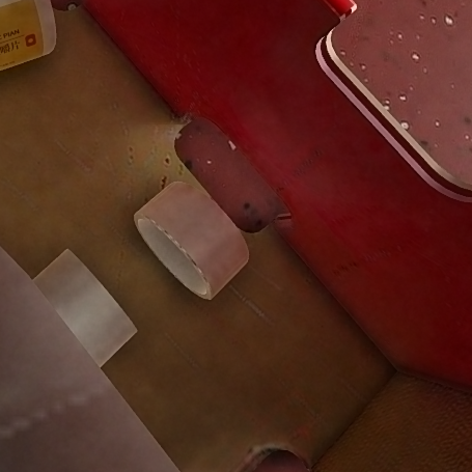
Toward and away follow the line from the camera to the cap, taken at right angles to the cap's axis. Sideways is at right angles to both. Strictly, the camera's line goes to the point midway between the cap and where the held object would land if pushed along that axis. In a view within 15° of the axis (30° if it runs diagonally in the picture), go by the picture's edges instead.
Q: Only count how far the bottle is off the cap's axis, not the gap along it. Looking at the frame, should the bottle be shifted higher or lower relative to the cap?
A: Lower
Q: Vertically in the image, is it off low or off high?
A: High
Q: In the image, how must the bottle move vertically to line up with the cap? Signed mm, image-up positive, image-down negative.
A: -5.8 mm
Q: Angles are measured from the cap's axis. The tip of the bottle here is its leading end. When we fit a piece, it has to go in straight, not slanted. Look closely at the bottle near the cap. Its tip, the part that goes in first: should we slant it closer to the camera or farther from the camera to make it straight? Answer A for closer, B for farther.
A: B
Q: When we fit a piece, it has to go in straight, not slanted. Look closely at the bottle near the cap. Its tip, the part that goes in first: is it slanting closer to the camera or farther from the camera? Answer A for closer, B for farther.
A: A
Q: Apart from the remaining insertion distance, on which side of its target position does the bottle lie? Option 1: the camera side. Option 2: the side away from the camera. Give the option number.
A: 1
